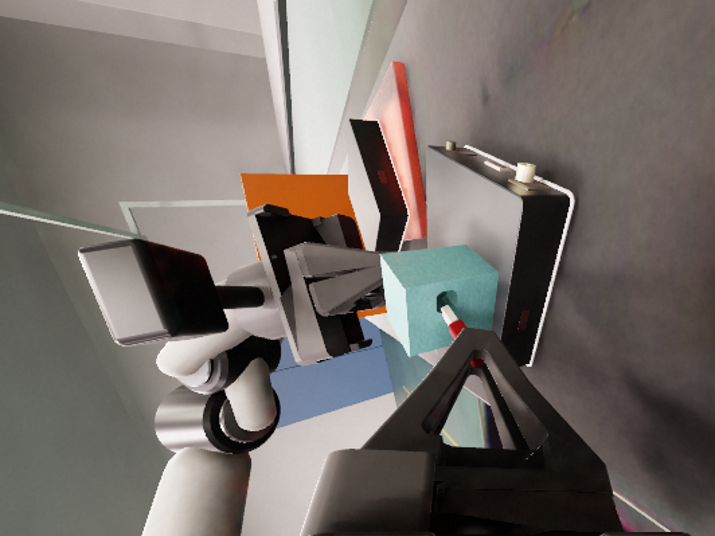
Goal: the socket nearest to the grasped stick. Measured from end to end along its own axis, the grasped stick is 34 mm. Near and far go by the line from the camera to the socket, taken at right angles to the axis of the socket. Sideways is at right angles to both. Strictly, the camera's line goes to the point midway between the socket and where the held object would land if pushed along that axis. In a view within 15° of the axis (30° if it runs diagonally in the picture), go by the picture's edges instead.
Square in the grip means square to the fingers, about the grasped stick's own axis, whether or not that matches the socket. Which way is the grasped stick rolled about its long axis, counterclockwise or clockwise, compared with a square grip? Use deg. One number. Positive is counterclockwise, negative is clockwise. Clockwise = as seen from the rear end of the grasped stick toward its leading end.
14
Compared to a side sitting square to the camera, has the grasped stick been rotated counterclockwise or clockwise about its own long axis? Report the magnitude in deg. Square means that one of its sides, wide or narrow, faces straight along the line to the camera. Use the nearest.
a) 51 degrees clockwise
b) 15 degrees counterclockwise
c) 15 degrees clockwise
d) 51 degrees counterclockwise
c
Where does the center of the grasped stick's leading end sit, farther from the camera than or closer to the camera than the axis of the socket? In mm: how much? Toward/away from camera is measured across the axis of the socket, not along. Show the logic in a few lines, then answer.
Leading end at (445, 311), socket at (447, 301)
Gap along the axis ≈ 1.2 mm
Pushed straight in, it lands at (444, 310)
Its miss has a component of 4.8 px farther from the camera
Scale that way ≈ 1.65 px/mm
Offset = 4.8 / 1.65 = 2.9 mm
So: 2.9 mm farther
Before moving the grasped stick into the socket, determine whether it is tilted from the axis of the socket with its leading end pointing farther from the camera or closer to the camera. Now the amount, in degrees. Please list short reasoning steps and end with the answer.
Leading end at (445, 311)
30 mm back along its center line: (476, 356)
If it were straight, that would be at (475, 348)
The difference has a component of 7.6 px farther from the camera
At about 1.54 px/mm, that's 7.6 / 1.54 = 4.9 mm
Its rear end leans asin(4.9 / 30) = 9° that way, so its leading end points closer to the camera
So: 9 degrees closer
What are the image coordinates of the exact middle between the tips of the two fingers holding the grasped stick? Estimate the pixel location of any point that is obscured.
(477, 337)
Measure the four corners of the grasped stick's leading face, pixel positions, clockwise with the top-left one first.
(440, 307), (447, 304), (450, 315), (443, 318)
